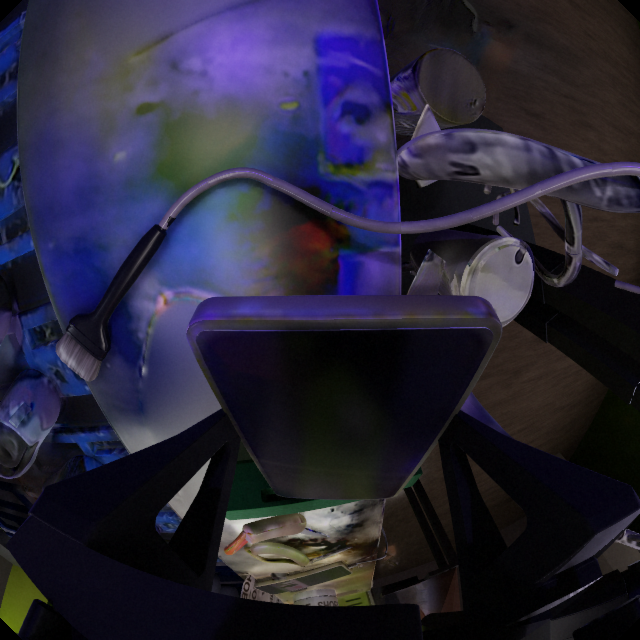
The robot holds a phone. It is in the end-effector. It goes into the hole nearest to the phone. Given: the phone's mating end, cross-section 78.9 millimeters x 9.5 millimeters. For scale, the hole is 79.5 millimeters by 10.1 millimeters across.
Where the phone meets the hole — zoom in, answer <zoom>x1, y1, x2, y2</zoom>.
<zoom>230, 210, 570, 550</zoom>
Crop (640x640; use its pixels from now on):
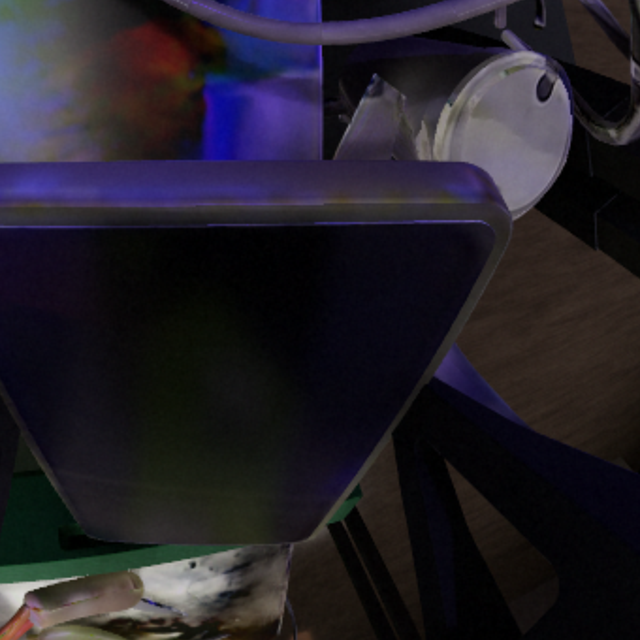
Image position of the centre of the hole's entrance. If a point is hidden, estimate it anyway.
(168, 521)
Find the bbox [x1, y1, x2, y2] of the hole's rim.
[57, 485, 279, 551]
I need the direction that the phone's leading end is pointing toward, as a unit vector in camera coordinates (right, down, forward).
[0.03, 0.73, 0.68]
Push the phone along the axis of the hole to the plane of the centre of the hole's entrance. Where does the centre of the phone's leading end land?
(200, 534)
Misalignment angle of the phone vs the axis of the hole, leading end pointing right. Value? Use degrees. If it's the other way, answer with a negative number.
-1
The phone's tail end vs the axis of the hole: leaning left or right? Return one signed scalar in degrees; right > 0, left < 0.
1
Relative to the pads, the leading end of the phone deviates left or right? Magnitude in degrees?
0°
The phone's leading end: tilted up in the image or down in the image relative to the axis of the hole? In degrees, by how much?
1° down
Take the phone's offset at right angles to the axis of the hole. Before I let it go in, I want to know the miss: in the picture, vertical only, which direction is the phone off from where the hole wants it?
Down
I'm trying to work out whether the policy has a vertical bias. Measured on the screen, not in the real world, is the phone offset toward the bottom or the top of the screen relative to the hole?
Bottom
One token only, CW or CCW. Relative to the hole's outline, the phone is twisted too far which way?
CW
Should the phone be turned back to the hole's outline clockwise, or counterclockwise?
counterclockwise
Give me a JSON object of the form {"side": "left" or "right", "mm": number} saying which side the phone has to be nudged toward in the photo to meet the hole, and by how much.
{"side": "left", "mm": 11.3}
